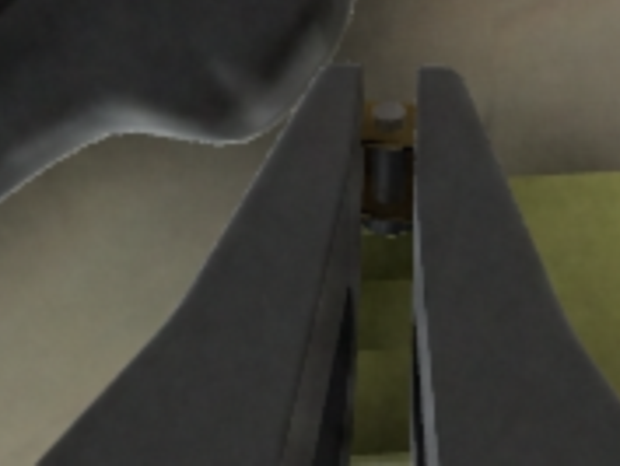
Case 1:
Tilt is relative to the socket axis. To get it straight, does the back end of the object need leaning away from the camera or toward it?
Toward the camera
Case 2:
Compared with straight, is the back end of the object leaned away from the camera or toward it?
Away from the camera
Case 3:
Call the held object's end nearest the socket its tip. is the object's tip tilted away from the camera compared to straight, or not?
no
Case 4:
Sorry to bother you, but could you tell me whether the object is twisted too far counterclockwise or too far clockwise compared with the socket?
Clockwise
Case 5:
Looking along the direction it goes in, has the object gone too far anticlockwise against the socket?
No
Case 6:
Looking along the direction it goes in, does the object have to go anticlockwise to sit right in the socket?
Yes
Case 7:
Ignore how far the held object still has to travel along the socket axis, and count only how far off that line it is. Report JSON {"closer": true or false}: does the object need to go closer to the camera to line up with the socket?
{"closer": false}
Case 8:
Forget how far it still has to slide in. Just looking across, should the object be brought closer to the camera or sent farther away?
farther away
